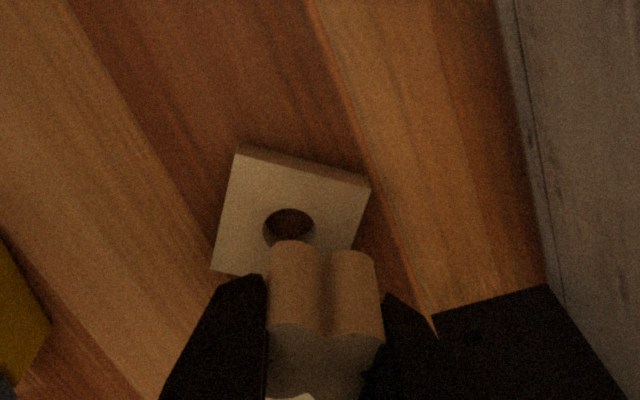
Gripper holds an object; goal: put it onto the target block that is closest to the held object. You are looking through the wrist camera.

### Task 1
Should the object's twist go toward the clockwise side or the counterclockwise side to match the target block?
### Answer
clockwise
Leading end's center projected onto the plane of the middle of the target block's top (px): (311, 216)
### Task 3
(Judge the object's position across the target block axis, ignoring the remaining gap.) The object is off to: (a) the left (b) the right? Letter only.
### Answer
b
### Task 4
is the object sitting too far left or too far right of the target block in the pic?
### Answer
too far right
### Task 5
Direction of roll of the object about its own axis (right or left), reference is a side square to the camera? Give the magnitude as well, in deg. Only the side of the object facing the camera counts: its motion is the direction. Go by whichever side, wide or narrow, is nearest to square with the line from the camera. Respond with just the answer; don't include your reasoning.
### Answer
Right, 13°
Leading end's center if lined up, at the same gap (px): (286, 300)
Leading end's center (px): (315, 282)
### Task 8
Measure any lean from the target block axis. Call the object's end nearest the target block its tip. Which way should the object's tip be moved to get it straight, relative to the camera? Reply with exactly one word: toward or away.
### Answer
away
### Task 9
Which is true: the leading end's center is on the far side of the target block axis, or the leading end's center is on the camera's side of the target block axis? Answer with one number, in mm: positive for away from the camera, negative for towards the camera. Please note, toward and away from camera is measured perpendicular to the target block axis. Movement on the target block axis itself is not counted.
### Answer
-6
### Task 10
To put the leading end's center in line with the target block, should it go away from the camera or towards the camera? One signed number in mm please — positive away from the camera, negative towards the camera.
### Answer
6
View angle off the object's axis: 43°
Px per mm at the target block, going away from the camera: 2.7
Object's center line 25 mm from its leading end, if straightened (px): (319, 356)
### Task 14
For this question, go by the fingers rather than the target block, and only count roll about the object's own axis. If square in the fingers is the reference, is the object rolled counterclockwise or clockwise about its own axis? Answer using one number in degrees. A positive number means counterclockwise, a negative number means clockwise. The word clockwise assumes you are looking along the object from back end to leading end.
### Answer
-1
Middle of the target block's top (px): (288, 231)
